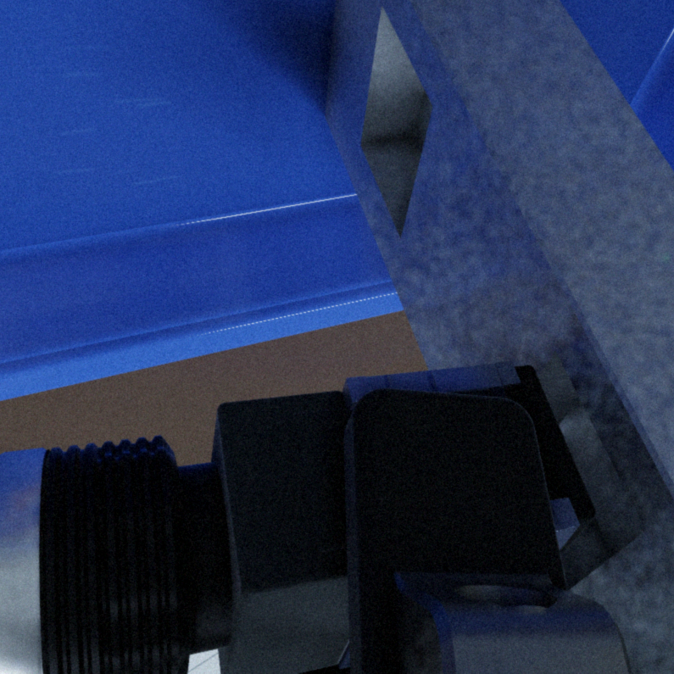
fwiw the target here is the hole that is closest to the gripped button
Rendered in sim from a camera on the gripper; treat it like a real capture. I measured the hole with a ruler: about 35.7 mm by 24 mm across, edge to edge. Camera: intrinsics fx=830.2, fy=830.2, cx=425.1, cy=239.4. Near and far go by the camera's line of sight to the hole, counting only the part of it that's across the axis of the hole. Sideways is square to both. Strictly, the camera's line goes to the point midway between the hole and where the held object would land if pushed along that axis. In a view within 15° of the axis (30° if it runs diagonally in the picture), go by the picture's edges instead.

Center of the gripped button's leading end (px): (521, 499)
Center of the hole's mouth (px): (555, 484)
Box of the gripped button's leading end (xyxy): [463, 361, 600, 624]
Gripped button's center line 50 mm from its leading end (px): (142, 563)
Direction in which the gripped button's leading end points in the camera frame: [0.93, -0.04, 0.36]
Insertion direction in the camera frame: [0.92, -0.21, 0.33]
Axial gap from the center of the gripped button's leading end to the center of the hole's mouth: 5 mm
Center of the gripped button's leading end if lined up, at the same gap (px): (526, 494)
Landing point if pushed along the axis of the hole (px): (549, 489)

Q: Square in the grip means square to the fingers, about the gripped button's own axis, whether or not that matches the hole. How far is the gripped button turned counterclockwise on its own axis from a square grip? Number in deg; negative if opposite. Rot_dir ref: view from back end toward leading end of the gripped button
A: 1.4

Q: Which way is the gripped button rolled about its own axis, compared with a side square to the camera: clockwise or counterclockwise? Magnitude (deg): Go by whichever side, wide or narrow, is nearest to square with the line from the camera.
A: Counterclockwise, 23.1°

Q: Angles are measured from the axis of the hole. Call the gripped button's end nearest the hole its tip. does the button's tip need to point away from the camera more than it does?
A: no

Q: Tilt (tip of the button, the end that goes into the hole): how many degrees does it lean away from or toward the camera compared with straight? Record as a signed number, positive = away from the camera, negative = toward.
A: 5.1°

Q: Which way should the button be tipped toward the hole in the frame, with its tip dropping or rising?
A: rising

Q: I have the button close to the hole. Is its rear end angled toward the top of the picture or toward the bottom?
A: Top

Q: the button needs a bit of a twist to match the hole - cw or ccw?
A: cw

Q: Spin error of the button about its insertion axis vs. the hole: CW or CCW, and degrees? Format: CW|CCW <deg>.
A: CCW 7.6

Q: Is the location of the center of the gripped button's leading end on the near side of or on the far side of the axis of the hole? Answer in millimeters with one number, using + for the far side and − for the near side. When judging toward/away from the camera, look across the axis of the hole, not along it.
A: 2

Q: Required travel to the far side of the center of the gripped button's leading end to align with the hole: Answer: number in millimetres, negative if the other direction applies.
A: -2

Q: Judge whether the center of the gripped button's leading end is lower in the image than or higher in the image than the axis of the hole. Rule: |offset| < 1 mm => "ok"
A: ok
